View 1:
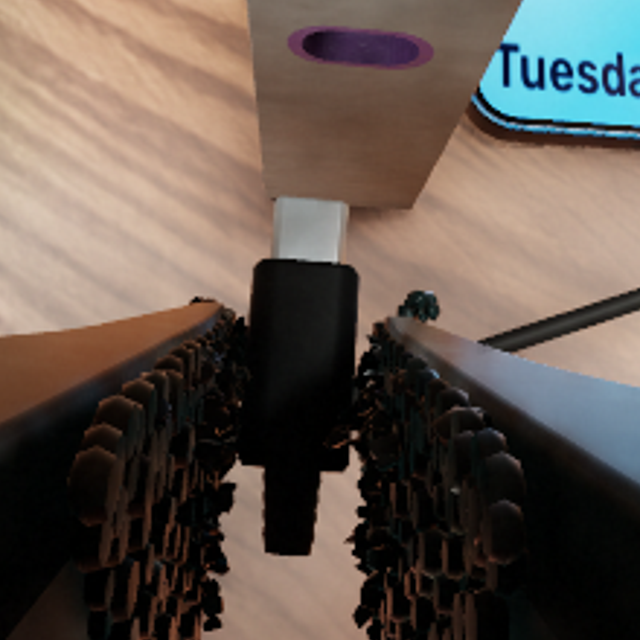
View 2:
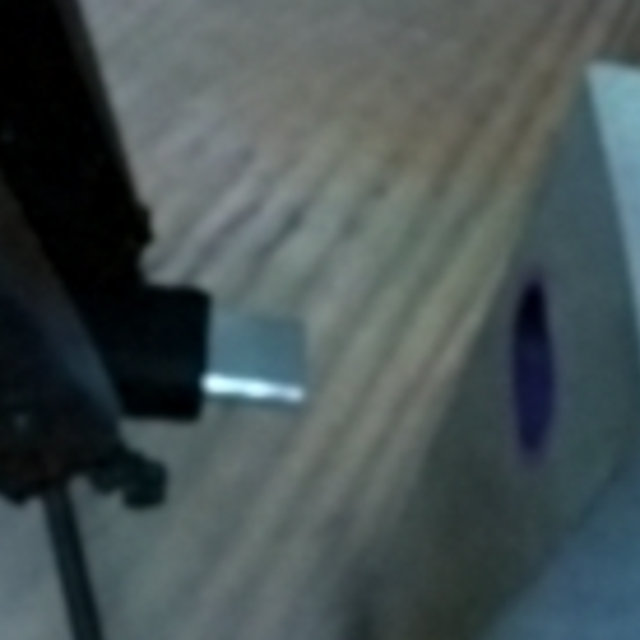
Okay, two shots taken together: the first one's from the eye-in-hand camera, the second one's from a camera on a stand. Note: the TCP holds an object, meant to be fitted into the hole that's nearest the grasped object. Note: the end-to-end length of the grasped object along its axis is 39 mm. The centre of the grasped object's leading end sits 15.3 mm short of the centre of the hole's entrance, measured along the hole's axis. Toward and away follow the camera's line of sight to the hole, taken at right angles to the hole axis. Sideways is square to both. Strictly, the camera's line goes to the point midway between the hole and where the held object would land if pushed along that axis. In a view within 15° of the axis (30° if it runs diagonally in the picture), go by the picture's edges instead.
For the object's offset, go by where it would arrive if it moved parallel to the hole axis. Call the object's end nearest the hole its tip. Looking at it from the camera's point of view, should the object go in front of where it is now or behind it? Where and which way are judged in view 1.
front

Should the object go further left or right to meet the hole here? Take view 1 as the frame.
right

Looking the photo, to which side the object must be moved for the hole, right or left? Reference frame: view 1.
Right

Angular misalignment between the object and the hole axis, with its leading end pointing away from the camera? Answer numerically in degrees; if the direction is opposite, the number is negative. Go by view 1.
4

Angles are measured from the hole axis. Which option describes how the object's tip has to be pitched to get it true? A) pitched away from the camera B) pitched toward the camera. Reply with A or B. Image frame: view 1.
B
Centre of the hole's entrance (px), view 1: [360, 48]
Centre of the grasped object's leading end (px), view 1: [311, 201]
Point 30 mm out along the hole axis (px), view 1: [341, 324]
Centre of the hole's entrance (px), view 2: [531, 365]
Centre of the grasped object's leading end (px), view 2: [304, 365]
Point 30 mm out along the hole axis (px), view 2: [104, 328]
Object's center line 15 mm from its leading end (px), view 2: [111, 347]
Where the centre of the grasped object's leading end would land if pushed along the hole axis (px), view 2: [495, 385]
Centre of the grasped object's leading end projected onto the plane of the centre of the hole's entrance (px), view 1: [322, 76]

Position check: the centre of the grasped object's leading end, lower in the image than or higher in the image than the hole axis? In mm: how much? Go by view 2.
Lower, 1.9 mm
